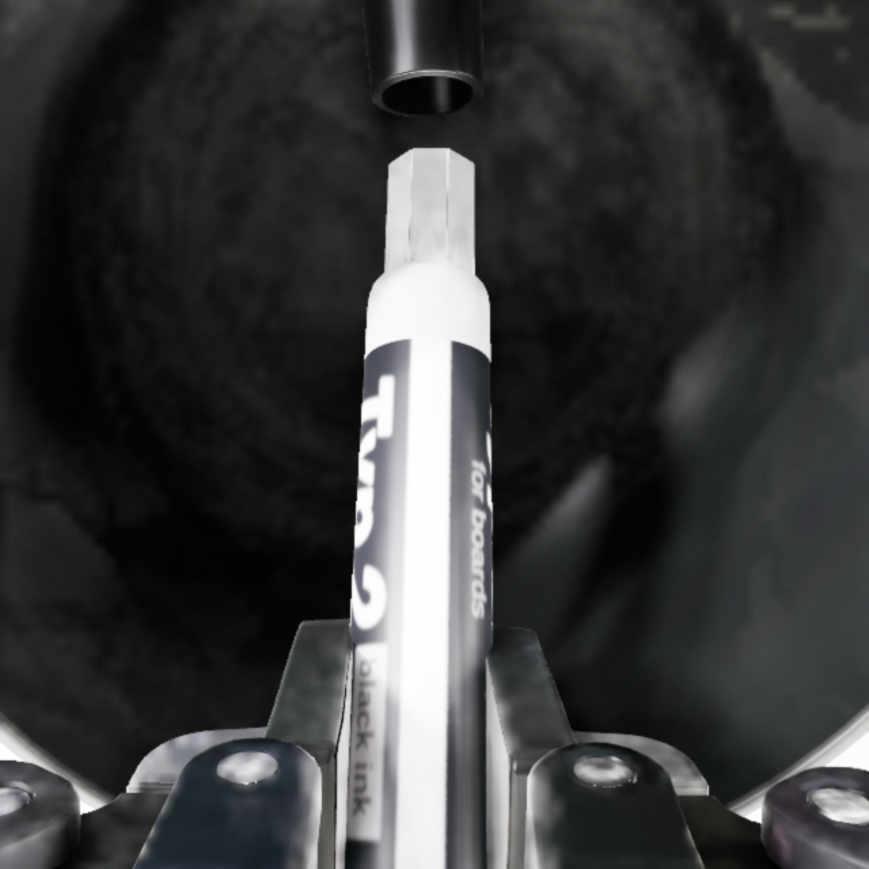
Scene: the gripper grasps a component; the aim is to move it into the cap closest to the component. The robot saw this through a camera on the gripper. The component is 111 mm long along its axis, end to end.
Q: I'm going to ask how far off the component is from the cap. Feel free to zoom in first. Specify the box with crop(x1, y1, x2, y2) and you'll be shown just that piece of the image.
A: crop(260, 10, 770, 520)
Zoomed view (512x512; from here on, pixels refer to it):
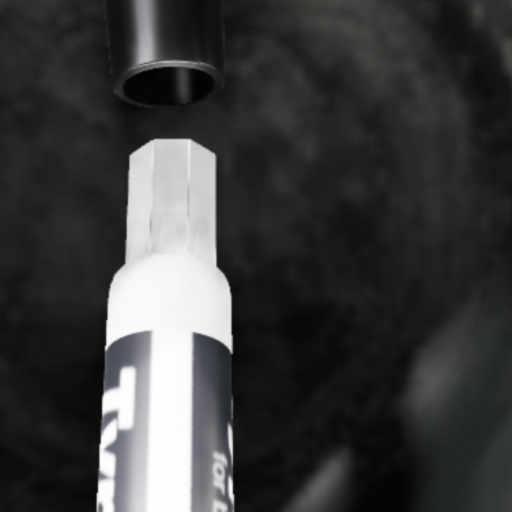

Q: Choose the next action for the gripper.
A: Tilt the component's back end 4° to the right and 16° away from the viewer, pivoting on its leading end. Shift the component 3.1 mm toward the viewer. Then push it straight in.
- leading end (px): (173, 165)
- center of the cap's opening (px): (168, 86)
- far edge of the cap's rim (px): (169, 105)
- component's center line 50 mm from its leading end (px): (165, 497)
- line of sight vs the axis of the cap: 67°
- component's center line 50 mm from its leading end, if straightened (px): (193, 510)
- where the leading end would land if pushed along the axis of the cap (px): (169, 95)
